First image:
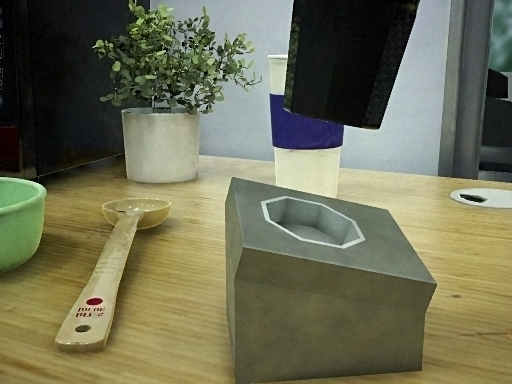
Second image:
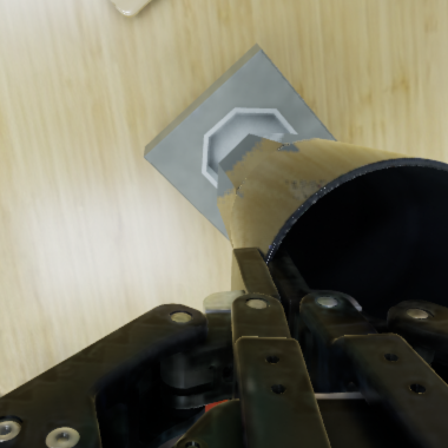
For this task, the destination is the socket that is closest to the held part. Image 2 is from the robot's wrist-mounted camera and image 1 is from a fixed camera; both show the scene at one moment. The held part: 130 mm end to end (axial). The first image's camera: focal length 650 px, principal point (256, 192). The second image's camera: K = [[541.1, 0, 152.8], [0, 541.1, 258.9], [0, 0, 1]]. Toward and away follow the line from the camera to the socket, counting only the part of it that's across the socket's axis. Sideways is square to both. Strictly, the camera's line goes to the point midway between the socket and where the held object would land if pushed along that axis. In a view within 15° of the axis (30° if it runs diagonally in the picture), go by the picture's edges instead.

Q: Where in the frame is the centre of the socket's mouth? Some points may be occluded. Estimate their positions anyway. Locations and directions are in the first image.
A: (312, 220)
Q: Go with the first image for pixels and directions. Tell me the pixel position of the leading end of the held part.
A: (330, 119)
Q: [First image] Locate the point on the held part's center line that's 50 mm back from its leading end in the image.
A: (350, 27)
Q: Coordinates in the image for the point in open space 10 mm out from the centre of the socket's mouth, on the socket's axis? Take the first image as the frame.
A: (317, 205)
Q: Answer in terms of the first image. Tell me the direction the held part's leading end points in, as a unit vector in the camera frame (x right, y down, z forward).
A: [-0.20, 0.96, 0.18]
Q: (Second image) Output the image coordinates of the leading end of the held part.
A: (264, 181)
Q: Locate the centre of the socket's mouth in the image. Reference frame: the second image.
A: (250, 155)
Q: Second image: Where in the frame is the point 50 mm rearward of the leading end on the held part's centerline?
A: (296, 210)
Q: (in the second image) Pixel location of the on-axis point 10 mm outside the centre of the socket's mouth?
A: (252, 161)
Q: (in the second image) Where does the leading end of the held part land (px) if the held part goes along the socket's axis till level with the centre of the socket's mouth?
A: (250, 142)
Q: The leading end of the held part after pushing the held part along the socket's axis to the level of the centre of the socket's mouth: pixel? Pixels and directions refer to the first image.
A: (299, 214)
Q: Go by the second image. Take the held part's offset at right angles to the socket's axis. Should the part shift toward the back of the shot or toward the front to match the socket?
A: Toward the back
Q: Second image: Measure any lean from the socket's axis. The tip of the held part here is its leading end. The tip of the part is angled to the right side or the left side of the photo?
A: It is angled to the left side.
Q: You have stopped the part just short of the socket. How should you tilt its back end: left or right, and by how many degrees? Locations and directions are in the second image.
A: Left, 10°
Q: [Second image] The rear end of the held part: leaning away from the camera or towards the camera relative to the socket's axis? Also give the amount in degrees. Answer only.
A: towards, 6 degrees
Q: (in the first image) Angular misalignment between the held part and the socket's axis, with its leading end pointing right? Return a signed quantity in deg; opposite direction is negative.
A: +5
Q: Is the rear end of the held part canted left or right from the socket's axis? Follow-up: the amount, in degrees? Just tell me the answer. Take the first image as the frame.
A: left, 5 degrees
